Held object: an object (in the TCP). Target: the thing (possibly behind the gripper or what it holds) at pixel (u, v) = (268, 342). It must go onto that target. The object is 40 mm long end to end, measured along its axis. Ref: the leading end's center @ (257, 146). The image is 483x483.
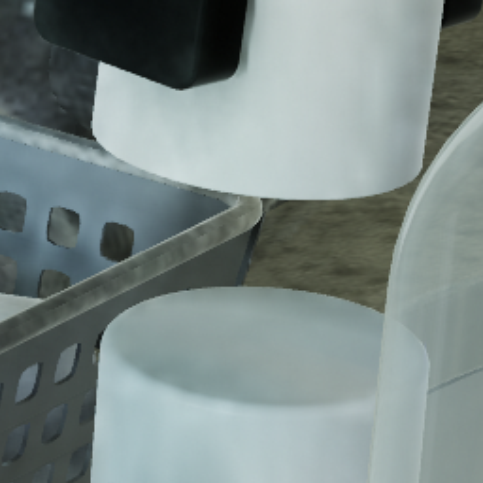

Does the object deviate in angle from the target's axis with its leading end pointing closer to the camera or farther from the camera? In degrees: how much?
Closer, 2°
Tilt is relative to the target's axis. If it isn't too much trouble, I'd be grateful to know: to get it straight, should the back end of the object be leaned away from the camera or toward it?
Toward
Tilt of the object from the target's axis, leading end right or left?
Left
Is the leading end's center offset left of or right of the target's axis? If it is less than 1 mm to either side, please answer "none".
Left
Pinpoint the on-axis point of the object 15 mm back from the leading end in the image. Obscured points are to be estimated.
(274, 5)
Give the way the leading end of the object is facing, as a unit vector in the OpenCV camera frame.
[-0.11, 0.93, 0.34]
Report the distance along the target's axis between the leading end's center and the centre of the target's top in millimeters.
21 mm
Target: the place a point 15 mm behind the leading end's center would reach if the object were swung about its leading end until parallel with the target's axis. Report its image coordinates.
(268, 6)
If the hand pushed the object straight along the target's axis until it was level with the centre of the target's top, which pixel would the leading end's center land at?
(241, 339)
